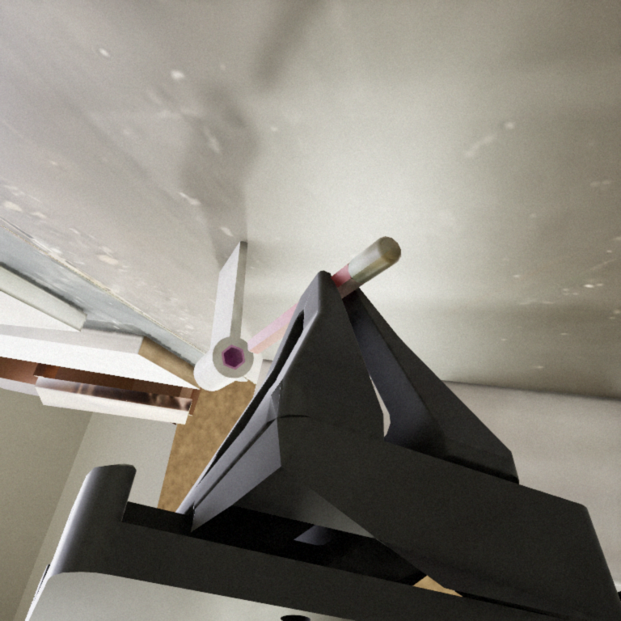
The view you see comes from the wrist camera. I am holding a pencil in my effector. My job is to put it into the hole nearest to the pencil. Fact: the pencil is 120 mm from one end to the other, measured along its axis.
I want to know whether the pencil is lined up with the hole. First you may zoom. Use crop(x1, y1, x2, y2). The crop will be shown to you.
crop(180, 310, 280, 410)
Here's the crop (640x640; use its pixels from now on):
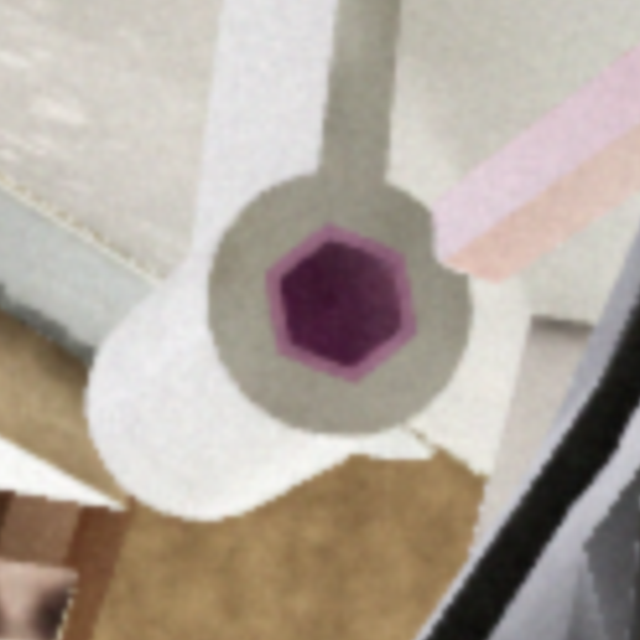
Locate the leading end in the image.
(441, 257)
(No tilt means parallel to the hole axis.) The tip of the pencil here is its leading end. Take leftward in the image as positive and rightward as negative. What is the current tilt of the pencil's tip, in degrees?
2°
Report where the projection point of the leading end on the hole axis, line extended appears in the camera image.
(410, 252)
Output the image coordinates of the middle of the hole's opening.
(341, 303)
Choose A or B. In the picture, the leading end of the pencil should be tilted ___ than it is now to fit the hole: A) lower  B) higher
B
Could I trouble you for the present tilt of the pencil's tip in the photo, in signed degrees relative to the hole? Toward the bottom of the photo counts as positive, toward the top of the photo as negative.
+2°
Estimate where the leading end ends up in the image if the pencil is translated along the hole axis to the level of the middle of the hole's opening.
(370, 307)
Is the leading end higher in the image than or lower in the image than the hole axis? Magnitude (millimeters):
0.2 mm lower
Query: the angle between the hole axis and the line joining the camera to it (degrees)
17
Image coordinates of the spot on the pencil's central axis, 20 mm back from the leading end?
(533, 192)
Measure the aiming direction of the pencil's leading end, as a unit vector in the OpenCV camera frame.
[-0.41, 0.29, 0.87]
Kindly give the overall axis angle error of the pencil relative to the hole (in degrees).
3
